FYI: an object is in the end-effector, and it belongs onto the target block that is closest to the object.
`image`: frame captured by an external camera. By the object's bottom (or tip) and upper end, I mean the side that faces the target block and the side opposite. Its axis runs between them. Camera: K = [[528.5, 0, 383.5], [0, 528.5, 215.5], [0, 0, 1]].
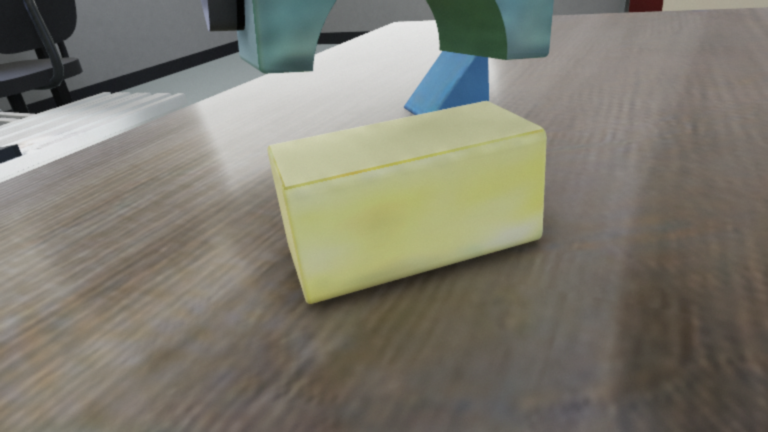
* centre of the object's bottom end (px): [391, 58]
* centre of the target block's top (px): [400, 136]
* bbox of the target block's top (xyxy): [262, 98, 551, 188]
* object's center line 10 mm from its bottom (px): [391, 9]
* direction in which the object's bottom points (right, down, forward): [0.02, 0.93, 0.37]
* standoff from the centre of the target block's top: 17.5 mm
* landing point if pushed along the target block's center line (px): [399, 136]
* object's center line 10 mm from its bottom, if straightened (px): [387, 9]

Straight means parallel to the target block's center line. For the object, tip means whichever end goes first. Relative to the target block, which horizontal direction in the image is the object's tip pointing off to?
Left

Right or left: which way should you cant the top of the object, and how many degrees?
Left, 5.0 degrees

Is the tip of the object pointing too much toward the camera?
Yes

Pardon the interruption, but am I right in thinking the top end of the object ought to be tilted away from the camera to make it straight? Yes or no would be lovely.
No

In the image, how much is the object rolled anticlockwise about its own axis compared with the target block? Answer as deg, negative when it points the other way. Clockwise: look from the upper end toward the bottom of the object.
3.0

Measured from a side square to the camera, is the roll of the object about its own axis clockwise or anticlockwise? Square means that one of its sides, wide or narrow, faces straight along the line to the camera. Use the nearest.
anticlockwise

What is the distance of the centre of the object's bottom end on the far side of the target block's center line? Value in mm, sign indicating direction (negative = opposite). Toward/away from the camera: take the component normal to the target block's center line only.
0.0
